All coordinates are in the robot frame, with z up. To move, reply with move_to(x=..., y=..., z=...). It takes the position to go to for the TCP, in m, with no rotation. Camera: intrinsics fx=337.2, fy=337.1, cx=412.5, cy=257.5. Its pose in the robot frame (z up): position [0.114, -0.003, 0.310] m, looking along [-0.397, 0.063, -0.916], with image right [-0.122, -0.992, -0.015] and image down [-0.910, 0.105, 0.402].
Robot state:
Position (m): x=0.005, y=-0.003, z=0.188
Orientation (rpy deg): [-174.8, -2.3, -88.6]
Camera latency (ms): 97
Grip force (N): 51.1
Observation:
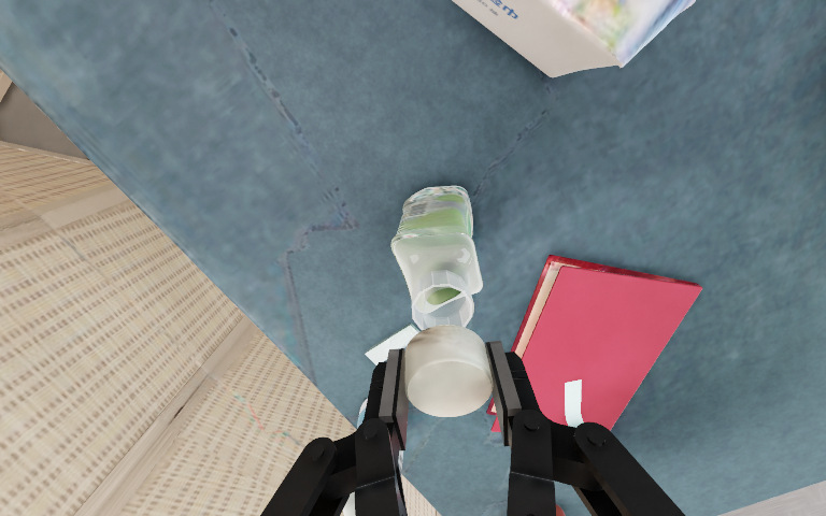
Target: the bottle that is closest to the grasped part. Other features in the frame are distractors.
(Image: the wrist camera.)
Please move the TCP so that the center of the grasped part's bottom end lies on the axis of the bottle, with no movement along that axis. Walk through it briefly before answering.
Now at x=0.005, y=-0.003, z=0.188
Move by x=0.009, y=-0.001, z=0.000
x: 0.005 + 0.009 = 0.014
y: -0.003 - 0.001 = -0.004
z: 0.188 + 0.000 = 0.188
=> move_to(x=0.014, y=-0.004, z=0.188)

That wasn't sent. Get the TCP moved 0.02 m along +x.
move_to(x=0.025, y=-0.003, z=0.188)
